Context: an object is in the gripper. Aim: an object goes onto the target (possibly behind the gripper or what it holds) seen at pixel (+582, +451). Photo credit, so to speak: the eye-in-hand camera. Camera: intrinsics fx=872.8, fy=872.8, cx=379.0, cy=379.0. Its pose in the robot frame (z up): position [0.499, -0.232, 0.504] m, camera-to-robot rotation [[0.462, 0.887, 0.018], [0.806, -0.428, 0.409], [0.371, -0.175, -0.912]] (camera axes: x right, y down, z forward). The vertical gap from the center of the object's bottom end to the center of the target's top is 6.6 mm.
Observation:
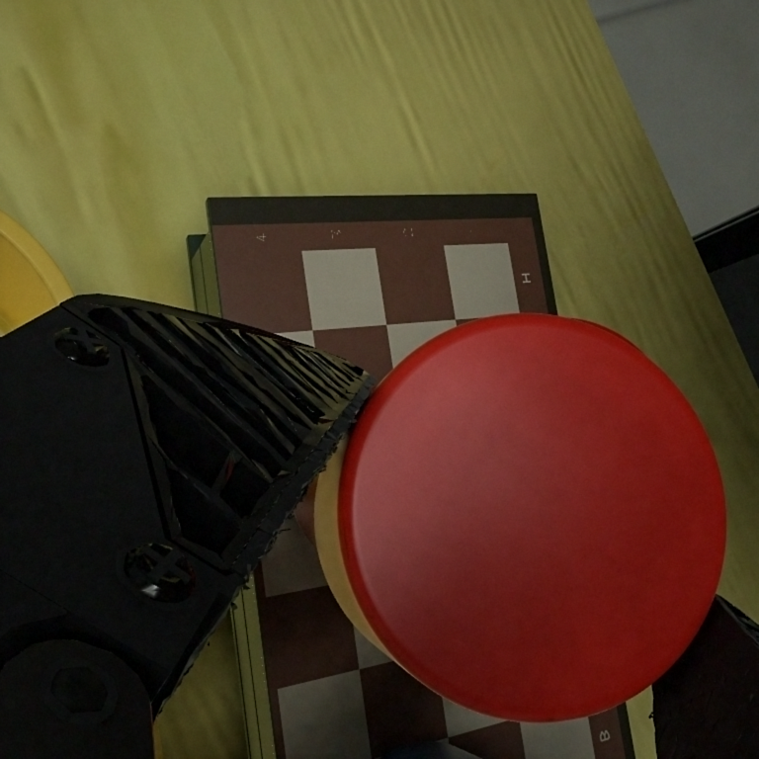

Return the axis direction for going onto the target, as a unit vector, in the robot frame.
[0.00, 0.00, -1.00]
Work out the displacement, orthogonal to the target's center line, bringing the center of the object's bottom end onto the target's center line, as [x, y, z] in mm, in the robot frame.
[3.0, 31.2, 0.0]
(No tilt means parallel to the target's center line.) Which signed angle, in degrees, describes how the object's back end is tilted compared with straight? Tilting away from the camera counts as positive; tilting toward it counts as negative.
-12.0°
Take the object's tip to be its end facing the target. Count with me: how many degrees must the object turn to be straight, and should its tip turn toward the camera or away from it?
12.0 degrees, toward the camera.
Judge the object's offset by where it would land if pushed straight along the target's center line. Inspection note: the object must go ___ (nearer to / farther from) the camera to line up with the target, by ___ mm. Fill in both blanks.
Farther from, 30 mm
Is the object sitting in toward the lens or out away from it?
in
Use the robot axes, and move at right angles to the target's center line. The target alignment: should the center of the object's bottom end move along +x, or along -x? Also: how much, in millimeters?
+x, 3 mm
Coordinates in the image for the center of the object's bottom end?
[468, 515]
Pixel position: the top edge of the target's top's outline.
[561, 315]
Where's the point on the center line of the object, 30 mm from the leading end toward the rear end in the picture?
[526, 510]
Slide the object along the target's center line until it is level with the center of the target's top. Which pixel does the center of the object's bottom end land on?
[451, 516]
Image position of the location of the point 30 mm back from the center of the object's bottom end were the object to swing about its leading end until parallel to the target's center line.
[567, 508]
